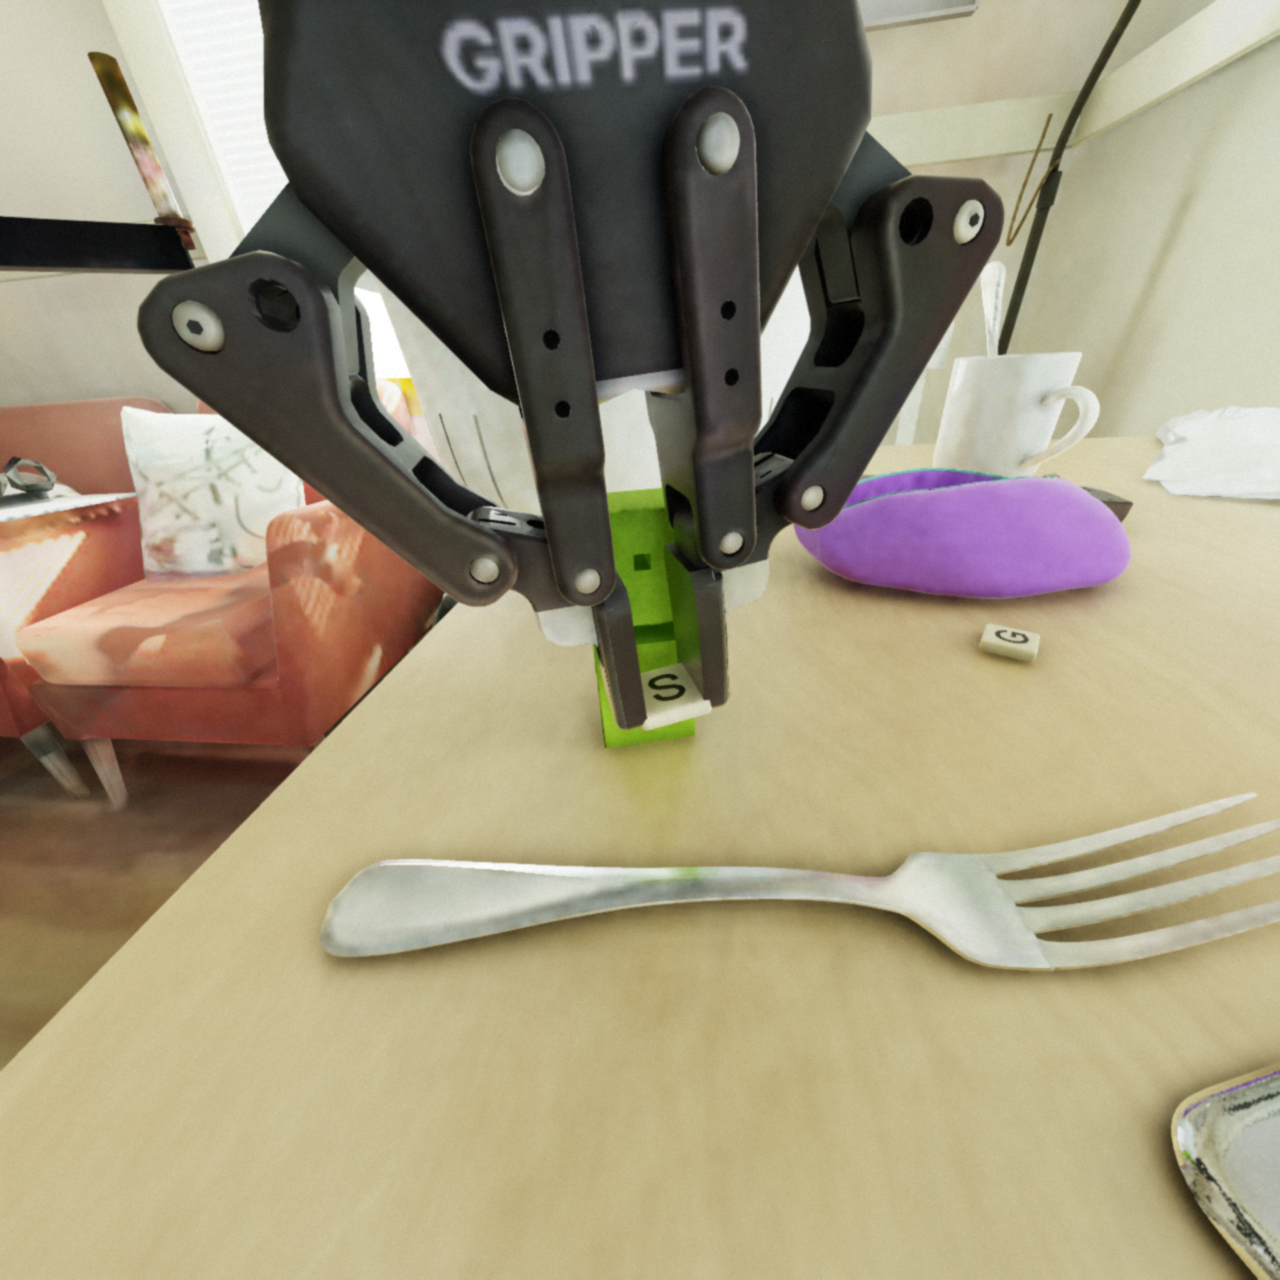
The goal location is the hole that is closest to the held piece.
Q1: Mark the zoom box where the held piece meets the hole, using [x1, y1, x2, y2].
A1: [550, 560, 710, 720]
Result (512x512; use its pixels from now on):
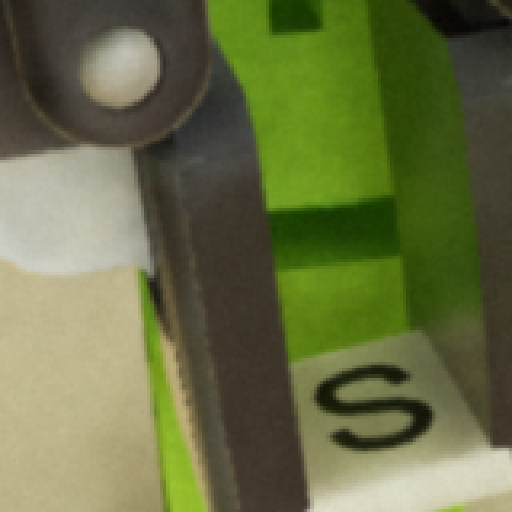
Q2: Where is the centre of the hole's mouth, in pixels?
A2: [307, 237]
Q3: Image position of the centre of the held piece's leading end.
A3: [344, 366]
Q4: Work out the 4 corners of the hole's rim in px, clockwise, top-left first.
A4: [193, 219], [415, 193], [416, 254], [199, 281]
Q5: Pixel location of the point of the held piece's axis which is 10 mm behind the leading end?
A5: [376, 433]
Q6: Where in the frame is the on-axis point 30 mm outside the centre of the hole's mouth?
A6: [371, 426]
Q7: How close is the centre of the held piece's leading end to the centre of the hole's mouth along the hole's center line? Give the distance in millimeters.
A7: 12.5 mm
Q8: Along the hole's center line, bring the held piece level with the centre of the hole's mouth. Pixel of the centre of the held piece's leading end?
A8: [320, 294]
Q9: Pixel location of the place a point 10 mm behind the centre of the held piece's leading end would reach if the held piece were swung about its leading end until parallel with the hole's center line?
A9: [366, 433]
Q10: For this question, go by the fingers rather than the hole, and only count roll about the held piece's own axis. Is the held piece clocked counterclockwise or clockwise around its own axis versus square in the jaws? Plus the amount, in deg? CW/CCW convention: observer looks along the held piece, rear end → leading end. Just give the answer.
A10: 1 deg counterclockwise
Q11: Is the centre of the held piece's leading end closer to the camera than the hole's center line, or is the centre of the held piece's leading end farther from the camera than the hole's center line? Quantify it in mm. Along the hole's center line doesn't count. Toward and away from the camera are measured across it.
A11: 6.4 mm farther
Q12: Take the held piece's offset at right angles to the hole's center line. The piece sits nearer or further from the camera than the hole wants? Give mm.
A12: Further, 6.4 mm.
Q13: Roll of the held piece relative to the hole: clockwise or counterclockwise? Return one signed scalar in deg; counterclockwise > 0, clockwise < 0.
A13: 6
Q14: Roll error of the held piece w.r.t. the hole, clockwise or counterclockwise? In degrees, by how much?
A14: 6 deg counterclockwise
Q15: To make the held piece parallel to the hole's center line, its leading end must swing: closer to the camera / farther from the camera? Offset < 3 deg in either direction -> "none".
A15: none
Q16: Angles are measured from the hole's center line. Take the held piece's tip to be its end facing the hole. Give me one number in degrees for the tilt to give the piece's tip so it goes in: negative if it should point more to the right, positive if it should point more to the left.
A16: -4°
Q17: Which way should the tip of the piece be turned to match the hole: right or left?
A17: Right
